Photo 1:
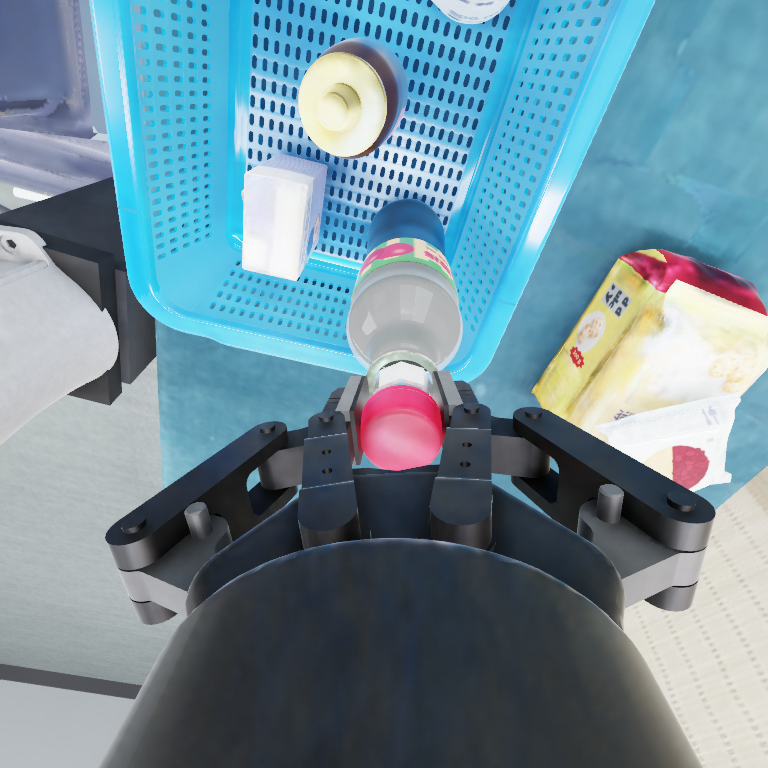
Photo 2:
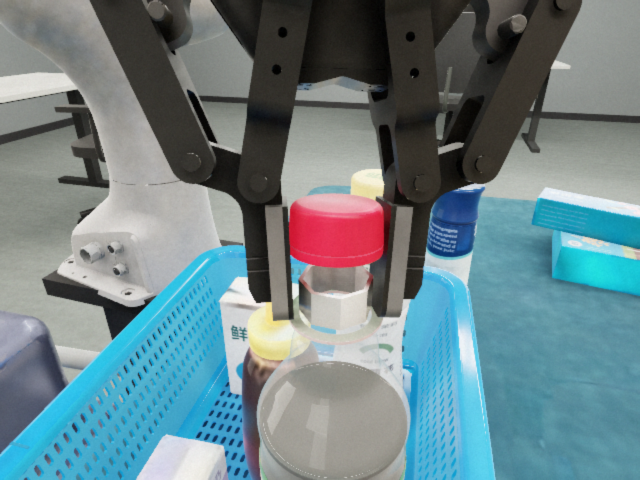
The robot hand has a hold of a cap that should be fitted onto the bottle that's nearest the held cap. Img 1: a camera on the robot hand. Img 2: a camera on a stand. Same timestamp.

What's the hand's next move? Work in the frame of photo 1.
Swing the cap's rear end 8° to the far side, pivoting on its leading end. Then push it straight on.
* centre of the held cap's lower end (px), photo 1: (401, 419)
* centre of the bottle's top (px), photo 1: (402, 403)
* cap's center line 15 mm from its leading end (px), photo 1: (401, 442)
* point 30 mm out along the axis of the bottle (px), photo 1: (401, 456)
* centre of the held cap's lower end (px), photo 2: (335, 250)
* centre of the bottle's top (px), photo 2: (336, 277)
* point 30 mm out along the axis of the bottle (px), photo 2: (338, 193)
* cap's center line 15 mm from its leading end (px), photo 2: (336, 205)
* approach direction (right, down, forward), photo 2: [0.00, 0.89, 0.45]
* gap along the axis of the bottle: 10.2 mm
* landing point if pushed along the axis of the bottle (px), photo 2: (334, 277)
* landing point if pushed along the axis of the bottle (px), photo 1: (401, 403)
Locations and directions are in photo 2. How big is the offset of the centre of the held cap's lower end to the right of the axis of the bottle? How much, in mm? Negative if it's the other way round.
-0.5
